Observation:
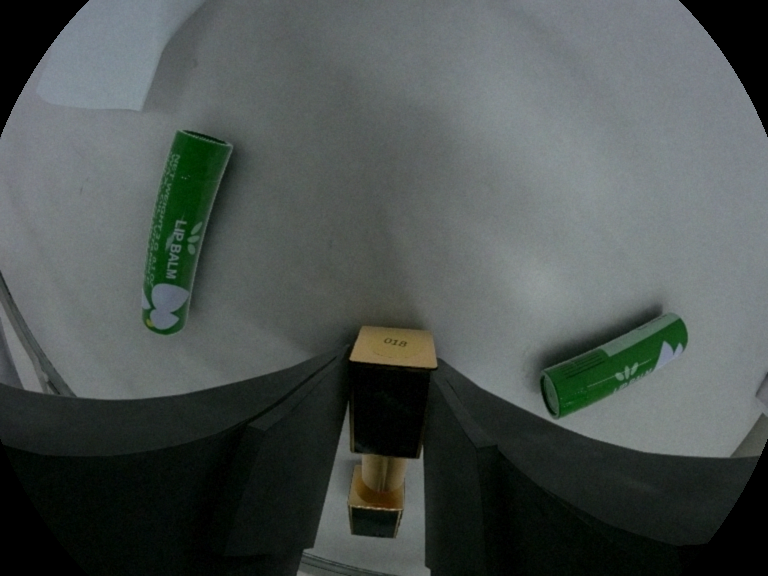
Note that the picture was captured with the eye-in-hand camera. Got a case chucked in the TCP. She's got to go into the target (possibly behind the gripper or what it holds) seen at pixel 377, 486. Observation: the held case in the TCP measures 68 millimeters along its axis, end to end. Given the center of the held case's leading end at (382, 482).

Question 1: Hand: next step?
Swing the case's back end 2° toward the camera, pivoting on its leading end. Shift the case 2 mm left. Then push it straight in.

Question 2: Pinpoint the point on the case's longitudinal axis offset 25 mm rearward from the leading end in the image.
(386, 445)

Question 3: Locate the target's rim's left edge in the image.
(355, 484)

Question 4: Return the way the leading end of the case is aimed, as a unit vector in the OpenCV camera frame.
[-0.06, 0.96, 0.28]

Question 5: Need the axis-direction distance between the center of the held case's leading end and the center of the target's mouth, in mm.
5

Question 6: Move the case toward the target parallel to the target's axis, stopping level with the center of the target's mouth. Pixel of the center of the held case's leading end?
(382, 487)
